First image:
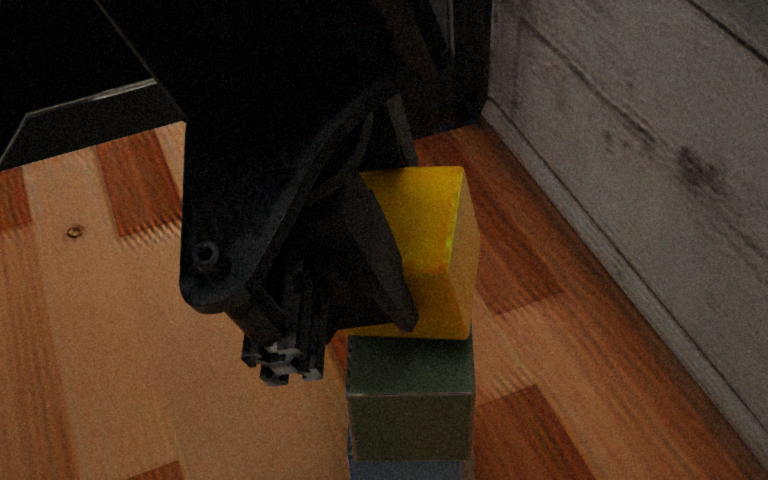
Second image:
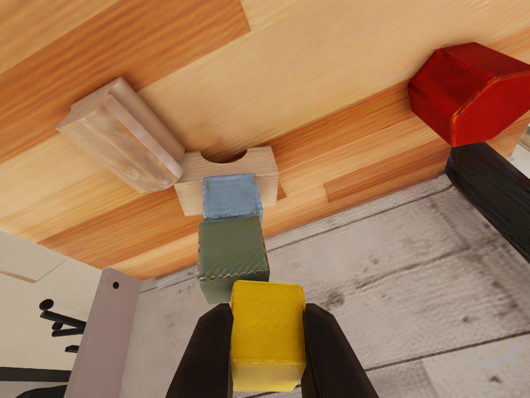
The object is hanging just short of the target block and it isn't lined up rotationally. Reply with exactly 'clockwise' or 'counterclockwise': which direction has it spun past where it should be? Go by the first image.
clockwise
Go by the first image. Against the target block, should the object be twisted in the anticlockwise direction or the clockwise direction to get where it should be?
anticlockwise
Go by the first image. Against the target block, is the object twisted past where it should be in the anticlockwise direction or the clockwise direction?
clockwise
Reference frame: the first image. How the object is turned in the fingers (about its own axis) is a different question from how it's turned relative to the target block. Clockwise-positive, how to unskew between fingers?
-8.4°
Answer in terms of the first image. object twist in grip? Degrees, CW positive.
+8.4°
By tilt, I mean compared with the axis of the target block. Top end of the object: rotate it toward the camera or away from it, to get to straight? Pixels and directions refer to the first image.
Away
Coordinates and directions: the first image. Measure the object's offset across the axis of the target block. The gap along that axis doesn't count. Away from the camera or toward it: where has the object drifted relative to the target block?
Away from it
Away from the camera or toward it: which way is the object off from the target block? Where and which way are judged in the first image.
away
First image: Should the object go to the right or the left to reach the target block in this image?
The left
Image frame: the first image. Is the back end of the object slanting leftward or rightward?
It slants leftward.
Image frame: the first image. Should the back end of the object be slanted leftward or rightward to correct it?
It should be slanted rightward.
